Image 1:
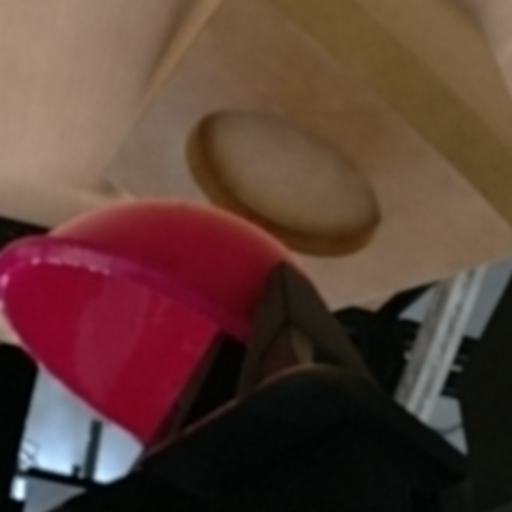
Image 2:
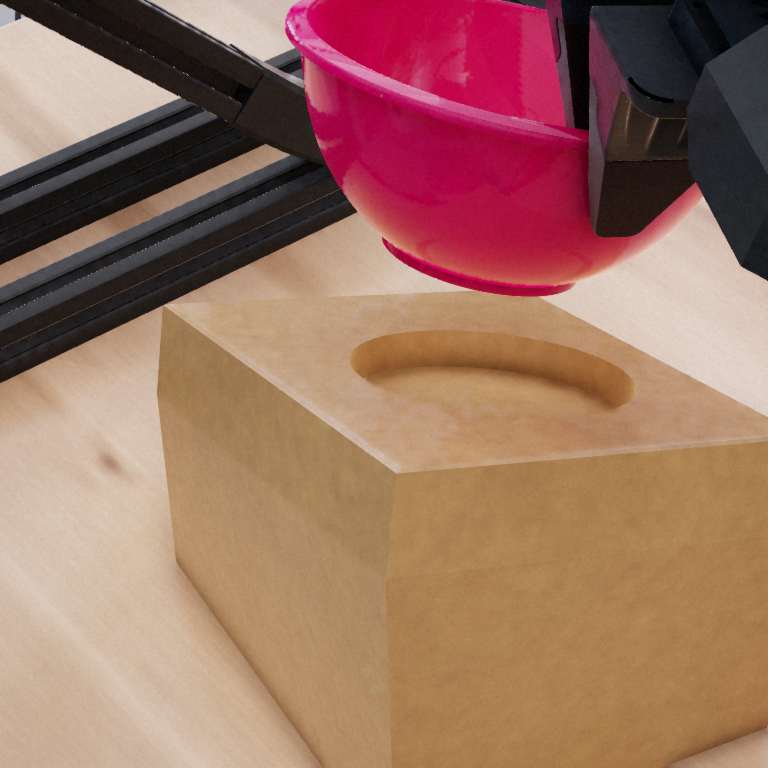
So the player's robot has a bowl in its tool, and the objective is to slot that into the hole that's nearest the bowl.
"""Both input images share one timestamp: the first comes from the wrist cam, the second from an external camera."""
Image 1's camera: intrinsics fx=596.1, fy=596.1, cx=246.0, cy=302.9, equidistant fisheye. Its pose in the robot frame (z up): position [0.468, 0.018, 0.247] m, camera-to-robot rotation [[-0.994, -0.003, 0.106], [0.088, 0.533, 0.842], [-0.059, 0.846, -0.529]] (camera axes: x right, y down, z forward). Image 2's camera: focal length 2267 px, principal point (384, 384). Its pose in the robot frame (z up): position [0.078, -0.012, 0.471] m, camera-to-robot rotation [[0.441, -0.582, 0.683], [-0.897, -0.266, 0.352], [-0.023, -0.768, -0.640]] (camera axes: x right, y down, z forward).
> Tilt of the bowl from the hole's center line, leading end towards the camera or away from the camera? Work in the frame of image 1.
Away
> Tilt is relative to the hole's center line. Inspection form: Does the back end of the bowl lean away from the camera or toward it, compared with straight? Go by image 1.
The back end leans 9° toward the camera.
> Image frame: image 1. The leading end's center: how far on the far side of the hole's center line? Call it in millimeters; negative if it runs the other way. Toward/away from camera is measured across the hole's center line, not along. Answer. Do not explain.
10
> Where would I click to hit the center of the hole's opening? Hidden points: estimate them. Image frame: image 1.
(278, 190)
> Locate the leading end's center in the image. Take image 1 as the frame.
(232, 262)
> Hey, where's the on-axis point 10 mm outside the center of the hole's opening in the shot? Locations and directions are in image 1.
(265, 212)
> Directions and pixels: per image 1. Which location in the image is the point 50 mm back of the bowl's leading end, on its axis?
(159, 387)
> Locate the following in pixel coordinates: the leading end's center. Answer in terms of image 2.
(480, 256)
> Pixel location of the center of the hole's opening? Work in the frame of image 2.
(492, 371)
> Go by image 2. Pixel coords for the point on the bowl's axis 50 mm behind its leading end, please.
(524, 65)
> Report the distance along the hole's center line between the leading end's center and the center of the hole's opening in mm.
27 mm
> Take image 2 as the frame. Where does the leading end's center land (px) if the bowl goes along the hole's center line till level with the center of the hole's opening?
(468, 360)
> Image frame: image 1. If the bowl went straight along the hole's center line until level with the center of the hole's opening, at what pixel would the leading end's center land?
(267, 202)
